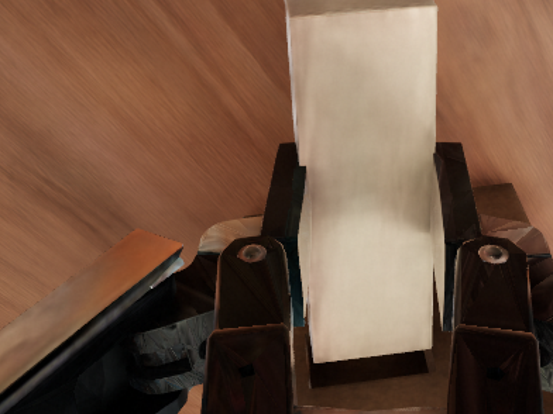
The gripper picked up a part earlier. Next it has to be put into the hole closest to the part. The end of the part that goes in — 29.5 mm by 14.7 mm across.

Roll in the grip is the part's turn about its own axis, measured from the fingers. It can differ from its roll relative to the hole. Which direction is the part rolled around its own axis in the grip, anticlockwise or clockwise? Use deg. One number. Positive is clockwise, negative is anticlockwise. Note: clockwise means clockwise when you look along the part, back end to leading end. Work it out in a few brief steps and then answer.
Across its leading end, its midline runs from (310, 343) to (425, 328)
Square in the fingers, that would run from (310, 335) to (427, 335)
So it's rolled about 10° anticlockwise
Answer: -10
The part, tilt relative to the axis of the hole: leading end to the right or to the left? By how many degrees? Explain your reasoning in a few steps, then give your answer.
Leading end at (368, 335)
50 mm back along its center line: (361, 167)
If it were straight, that would be at (357, 188)
The difference has a component of 5.7 px to the right
At about 4.54 px/mm, that's 5.7 / 4.54 = 1.3 mm
Its back end leans asin(1.3 / 50) = 1° that way, so its leading end points to the left
Answer: 1° left
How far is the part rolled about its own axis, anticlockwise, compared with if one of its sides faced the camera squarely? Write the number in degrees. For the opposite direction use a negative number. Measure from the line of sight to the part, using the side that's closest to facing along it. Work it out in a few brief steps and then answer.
Across its leading end, its midline runs from (310, 343) to (425, 328)
Square to the camera, that would run from (310, 336) to (426, 334)
So it's rolled about 8° anticlockwise
Answer: 8
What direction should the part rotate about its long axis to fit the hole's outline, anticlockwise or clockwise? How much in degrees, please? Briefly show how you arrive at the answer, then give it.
Across its leading end, its midline runs from (310, 343) to (425, 328)
Matched to the hole, that would run from (310, 341) to (425, 329)
So it's rolled about 2° anticlockwise
Answer: 2° clockwise
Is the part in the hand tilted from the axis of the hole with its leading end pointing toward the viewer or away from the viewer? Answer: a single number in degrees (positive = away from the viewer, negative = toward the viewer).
-9
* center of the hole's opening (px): (368, 350)
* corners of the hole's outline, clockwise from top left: (303, 330), (422, 314), (437, 371), (309, 388)
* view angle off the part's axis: 46°
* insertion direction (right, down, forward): [0.08, 0.83, 0.55]
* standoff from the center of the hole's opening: 6.2 mm
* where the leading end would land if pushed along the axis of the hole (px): (369, 351)
